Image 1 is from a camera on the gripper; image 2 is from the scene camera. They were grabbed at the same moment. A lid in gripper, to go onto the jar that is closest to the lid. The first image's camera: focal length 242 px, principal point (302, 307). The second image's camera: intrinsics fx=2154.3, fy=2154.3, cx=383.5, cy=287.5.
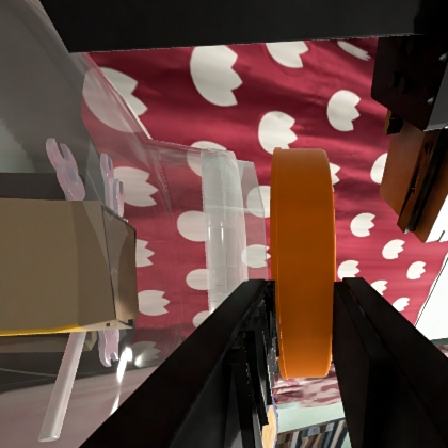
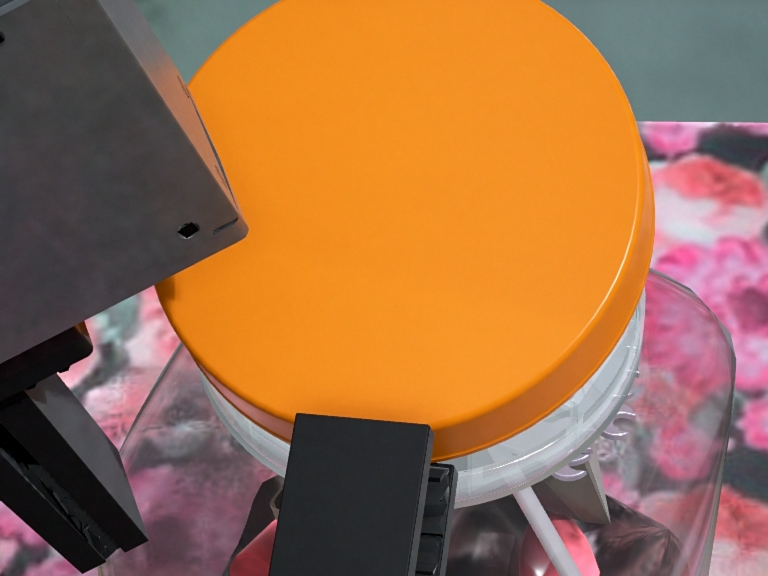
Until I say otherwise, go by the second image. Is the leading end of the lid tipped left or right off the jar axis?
Right
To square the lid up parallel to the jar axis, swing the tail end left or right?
Right
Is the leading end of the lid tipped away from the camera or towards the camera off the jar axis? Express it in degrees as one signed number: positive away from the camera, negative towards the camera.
+17.9
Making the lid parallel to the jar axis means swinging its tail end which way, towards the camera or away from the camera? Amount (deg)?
17.9° away
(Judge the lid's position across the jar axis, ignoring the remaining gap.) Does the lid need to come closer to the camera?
No.
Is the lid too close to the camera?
Yes.
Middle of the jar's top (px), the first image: (246, 273)
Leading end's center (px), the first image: (283, 271)
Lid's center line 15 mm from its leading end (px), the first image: (310, 270)
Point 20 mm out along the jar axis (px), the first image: (283, 273)
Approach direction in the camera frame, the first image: [-0.94, 0.05, -0.35]
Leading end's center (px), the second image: (404, 225)
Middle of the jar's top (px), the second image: (415, 273)
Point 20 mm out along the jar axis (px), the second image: (413, 218)
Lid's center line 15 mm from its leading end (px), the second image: (392, 200)
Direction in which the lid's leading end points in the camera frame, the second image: [0.19, 0.35, 0.92]
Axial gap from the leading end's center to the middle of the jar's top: 20 mm
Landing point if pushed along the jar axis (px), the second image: (407, 279)
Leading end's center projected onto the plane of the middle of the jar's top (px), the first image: (247, 271)
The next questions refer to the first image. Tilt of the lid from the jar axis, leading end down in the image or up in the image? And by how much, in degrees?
1.0° down
